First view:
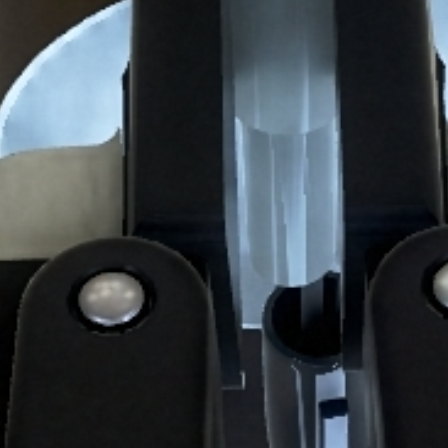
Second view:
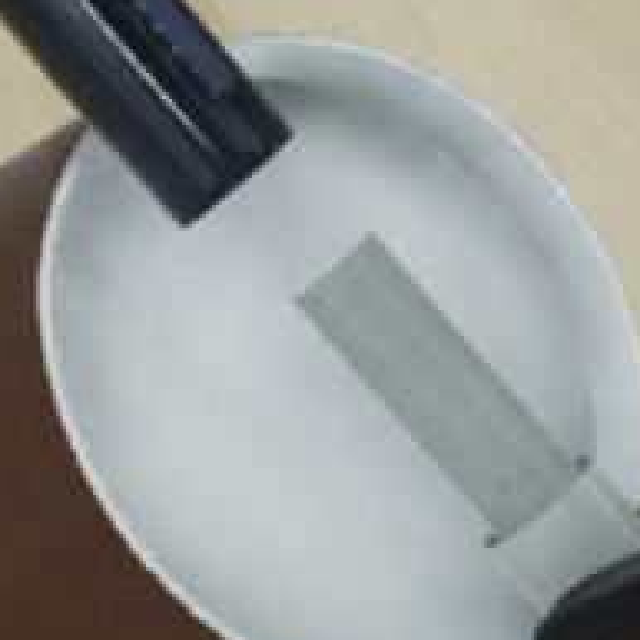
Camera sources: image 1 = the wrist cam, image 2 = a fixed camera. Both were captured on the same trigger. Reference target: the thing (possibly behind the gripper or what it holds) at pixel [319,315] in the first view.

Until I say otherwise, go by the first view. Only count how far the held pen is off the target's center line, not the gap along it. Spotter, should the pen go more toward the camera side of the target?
Yes
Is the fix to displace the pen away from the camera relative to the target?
No
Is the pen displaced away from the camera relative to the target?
Yes
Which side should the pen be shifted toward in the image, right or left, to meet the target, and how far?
Right, 2.9 mm
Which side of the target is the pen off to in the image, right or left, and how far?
Left, 2.9 mm
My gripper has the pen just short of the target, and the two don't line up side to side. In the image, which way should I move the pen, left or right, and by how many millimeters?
Right, 2.9 mm
